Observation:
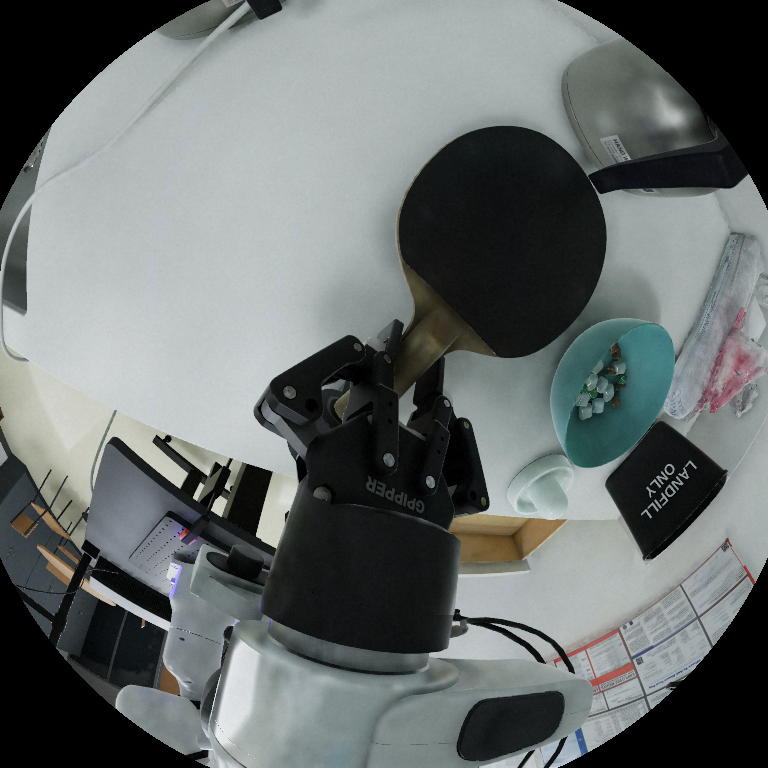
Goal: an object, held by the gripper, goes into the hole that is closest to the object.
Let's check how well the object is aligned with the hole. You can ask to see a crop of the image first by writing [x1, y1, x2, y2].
[220, 250, 460, 490]
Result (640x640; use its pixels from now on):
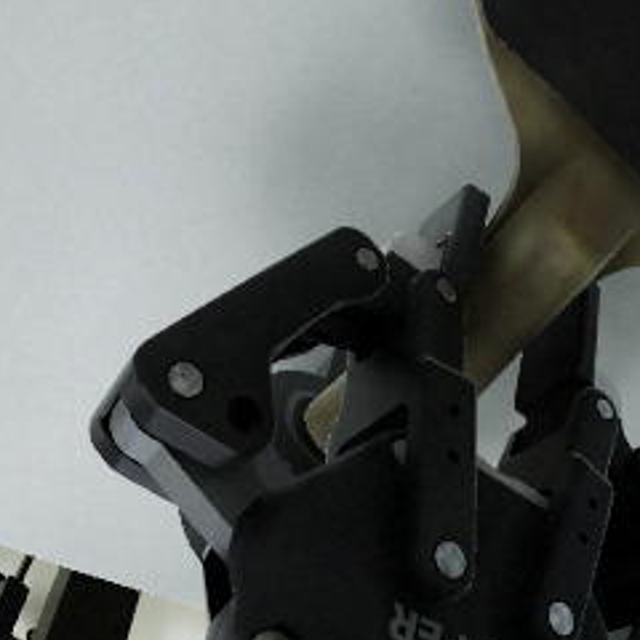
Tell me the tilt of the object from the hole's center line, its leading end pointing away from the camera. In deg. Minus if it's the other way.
-3
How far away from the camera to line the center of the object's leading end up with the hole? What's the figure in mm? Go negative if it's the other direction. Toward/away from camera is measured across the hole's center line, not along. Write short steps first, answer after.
Leading end at (351, 451), hole at (348, 446)
Gap along the axis ≈ 3.6 mm
Pushed straight in, it lands at (343, 460)
Its miss has a component of 13.2 px closer to the camera
Scale that way ≈ 1.74 px/mm
Offset = 13.2 / 1.74 = 7.6 mm
=> 7.6
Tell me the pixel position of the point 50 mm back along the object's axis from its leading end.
(479, 315)
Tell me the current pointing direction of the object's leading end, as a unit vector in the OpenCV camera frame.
[-0.66, 0.71, 0.26]
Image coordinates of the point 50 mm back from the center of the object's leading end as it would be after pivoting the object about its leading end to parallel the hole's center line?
(478, 317)
